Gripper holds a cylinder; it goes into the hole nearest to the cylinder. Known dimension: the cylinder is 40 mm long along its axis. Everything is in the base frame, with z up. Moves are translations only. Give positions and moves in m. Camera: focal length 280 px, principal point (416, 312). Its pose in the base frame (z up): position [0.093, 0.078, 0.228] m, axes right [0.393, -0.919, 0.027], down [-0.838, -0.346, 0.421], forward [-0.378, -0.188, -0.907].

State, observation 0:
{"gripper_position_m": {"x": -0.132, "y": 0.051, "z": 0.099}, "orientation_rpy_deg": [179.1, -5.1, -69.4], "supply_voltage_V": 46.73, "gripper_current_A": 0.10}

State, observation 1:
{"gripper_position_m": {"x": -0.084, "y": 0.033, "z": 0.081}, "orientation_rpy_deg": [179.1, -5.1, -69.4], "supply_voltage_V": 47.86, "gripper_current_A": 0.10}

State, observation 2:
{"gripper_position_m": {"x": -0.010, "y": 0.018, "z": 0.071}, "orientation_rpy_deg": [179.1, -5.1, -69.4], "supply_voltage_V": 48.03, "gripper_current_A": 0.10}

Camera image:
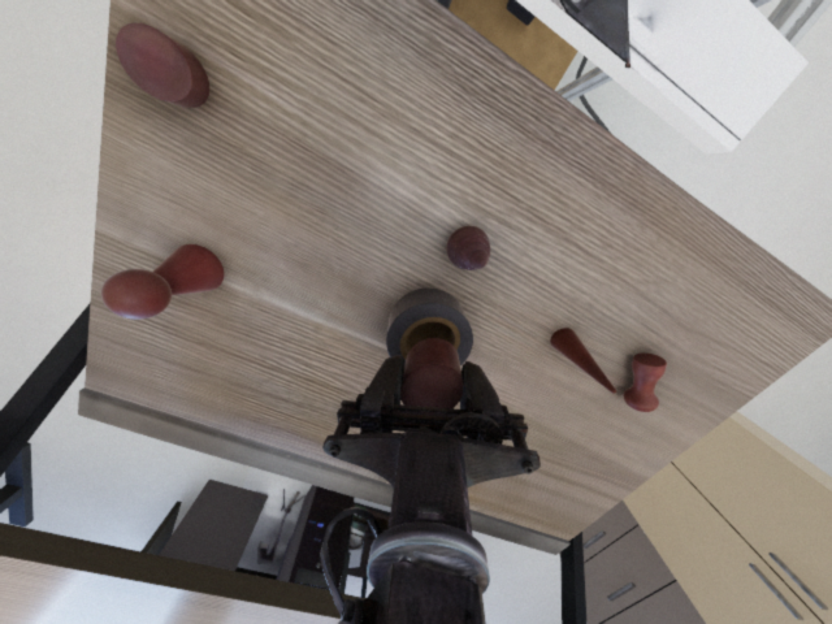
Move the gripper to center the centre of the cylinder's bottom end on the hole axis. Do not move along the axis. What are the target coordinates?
{"x": -0.006, "y": 0.020, "z": 0.071}
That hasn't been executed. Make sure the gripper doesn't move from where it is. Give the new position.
{"x": -0.010, "y": 0.018, "z": 0.071}
